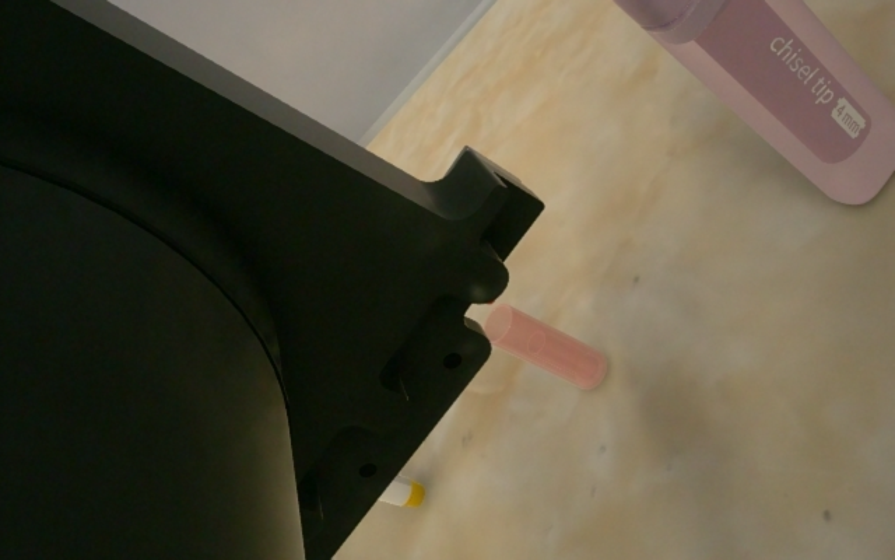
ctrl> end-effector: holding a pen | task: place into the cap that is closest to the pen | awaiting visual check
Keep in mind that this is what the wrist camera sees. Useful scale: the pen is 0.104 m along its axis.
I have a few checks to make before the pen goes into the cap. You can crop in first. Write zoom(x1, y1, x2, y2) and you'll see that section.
zoom(450, 230, 590, 370)
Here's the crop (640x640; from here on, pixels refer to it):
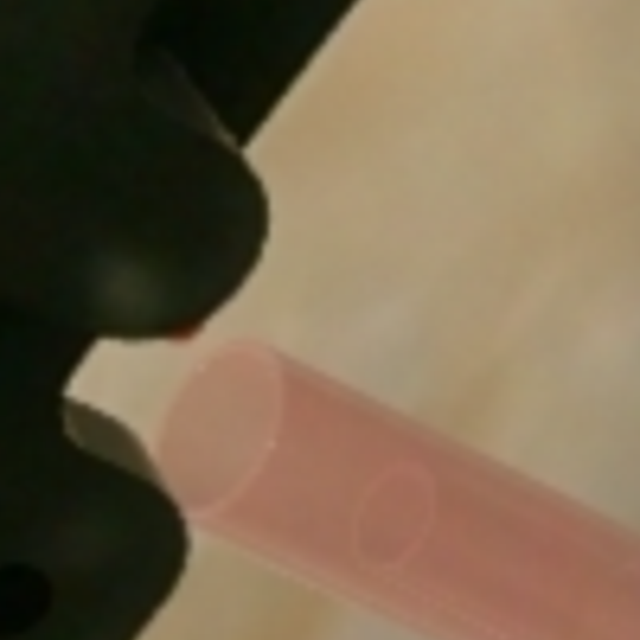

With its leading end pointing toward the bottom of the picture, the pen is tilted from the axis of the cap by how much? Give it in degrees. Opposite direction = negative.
0

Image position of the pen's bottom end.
(200, 330)

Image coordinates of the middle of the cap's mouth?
(215, 428)

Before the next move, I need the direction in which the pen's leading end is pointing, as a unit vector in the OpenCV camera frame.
[0.78, 0.39, 0.49]

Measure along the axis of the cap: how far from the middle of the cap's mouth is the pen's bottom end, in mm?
3.4 mm

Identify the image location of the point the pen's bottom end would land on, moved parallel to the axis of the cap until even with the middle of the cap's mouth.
(240, 350)
